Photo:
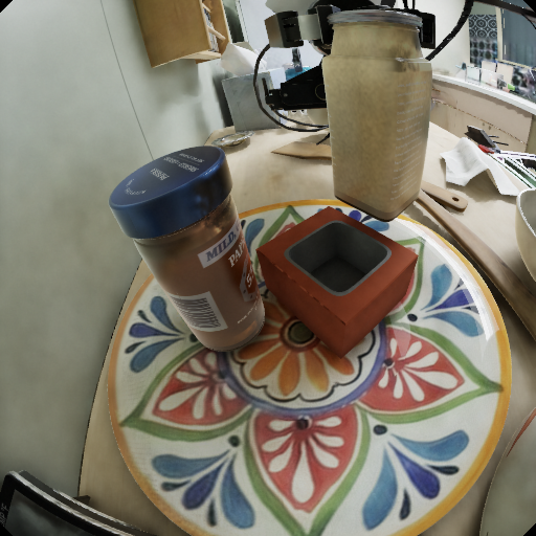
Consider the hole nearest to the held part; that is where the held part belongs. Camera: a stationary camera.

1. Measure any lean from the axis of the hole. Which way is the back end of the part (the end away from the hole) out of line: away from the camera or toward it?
Toward it
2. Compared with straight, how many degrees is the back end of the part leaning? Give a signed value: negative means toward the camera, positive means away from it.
-4°
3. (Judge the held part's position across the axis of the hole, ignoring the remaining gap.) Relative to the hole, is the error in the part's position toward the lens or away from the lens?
Away from the lens
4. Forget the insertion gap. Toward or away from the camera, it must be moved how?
Toward the camera
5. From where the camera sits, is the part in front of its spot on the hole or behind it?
behind
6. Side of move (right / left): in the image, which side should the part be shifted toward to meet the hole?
Left
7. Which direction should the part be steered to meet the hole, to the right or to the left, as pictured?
It should be steered to the left.
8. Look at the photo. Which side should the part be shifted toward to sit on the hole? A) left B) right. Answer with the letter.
A
